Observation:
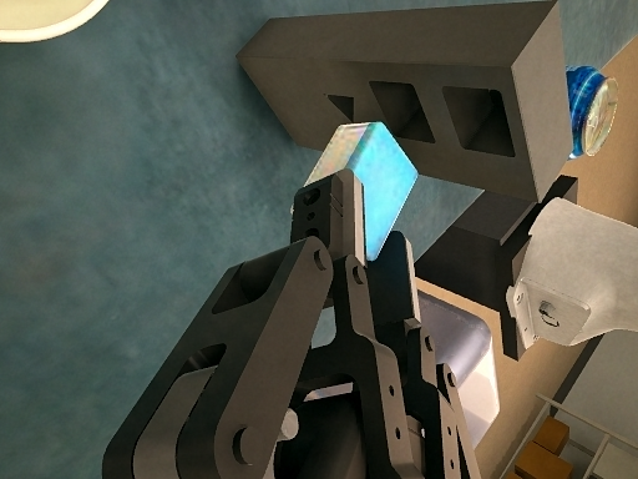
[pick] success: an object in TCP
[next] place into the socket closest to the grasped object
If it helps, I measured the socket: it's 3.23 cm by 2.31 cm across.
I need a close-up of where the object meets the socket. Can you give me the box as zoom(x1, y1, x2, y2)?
zoom(350, 40, 520, 210)
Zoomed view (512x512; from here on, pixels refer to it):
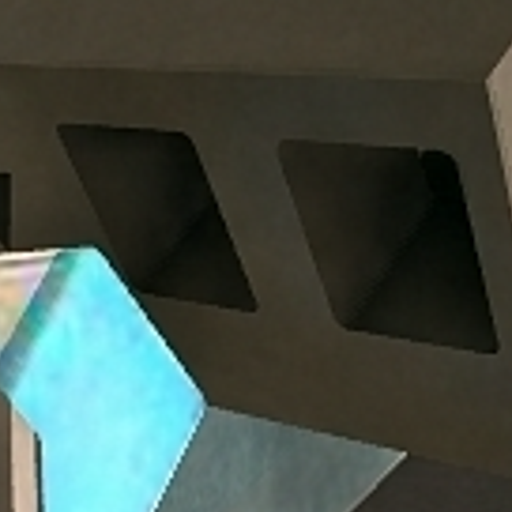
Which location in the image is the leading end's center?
(91, 326)
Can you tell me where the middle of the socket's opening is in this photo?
(158, 219)
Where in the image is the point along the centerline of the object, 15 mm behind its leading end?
(41, 418)
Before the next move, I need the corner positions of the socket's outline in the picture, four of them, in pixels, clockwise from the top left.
(51, 122), (189, 132), (261, 314), (133, 291)
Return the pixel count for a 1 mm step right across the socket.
7.2
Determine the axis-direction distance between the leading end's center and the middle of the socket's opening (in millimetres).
21 mm
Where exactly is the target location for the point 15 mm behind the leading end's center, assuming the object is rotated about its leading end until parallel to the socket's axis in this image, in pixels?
(27, 411)
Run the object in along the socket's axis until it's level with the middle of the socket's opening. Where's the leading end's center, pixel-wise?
(178, 212)
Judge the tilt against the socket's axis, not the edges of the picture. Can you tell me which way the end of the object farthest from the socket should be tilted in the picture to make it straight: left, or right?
Left
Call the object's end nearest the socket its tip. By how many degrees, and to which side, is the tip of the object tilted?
7.8° to the left
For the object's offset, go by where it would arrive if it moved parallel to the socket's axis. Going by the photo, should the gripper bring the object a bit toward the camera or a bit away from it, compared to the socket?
A bit away from the camera, 4 mm.
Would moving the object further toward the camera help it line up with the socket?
No
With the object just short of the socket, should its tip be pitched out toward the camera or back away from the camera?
Out toward the camera
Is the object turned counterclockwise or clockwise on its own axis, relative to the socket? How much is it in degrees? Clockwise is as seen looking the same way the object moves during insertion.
Counterclockwise, 7.0°
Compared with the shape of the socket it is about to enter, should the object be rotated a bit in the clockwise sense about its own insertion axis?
Yes
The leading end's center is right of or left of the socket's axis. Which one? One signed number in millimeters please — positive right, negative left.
+2
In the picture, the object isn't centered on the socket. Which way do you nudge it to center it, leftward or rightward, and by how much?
Leftward, 2 mm
